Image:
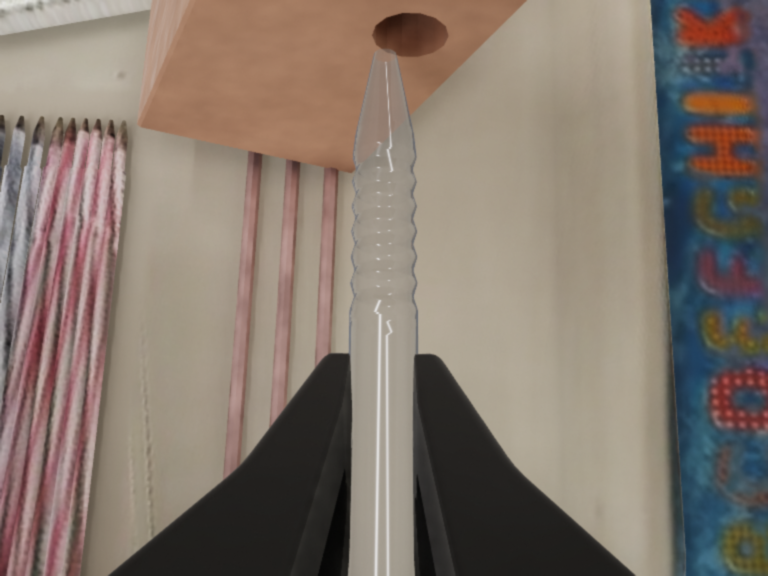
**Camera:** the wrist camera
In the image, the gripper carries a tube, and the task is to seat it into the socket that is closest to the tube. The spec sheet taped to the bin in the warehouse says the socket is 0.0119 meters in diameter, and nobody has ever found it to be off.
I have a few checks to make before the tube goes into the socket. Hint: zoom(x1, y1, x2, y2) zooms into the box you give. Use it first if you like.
zoom(230, 0, 490, 260)
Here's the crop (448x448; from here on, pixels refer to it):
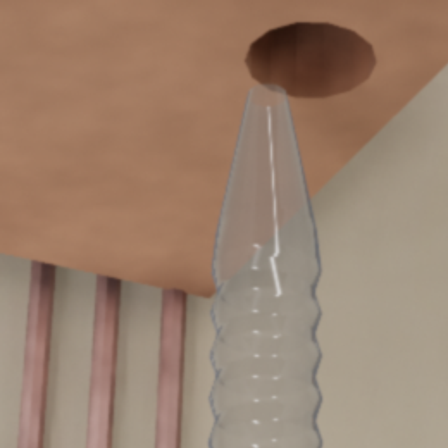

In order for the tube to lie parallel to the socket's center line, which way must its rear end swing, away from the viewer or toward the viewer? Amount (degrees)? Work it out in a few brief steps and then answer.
Leading end at (267, 95)
30 mm back along its center line: (265, 398)
If it were straight, that would be at (259, 403)
The difference has a component of 4.5 px toward the viewer
At about 4.4 px/mm, that's 4.5 / 4.4 = 1.0 mm
Its rear end leans asin(1.0 / 30) = 2° that way, so its leading end points away from the viewer
So: Away, 2°

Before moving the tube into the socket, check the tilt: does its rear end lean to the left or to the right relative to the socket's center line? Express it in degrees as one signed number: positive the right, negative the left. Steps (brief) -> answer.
Leading end at (267, 95)
30 mm back along its center line: (265, 398)
If it were straight, that would be at (259, 403)
The difference has a component of 5.9 px to the right
At about 11.86 px/mm, that's 5.9 / 11.86 = 0.5 mm
Its rear end leans asin(0.5 / 30) = 1° that way, so its leading end points to the left
So: 1

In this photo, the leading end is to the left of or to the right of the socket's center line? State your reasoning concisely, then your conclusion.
Leading end at (267, 95), socket at (310, 61)
Gap along the axis ≈ 2.5 mm
Pushed straight in, it lands at (267, 71)
Its miss has a component of 42.7 px to the left
Scale that way ≈ 11.03 px/mm
Offset = 42.7 / 11.03 = 3.9 mm
So: Left

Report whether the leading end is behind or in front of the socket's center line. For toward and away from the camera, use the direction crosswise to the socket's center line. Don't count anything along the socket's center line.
Behind

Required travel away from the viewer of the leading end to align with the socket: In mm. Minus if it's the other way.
-1.6
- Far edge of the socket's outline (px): (309, 98)
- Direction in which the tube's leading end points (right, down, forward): [0.00, -0.94, 0.34]
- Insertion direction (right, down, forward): [0.02, -0.95, 0.31]
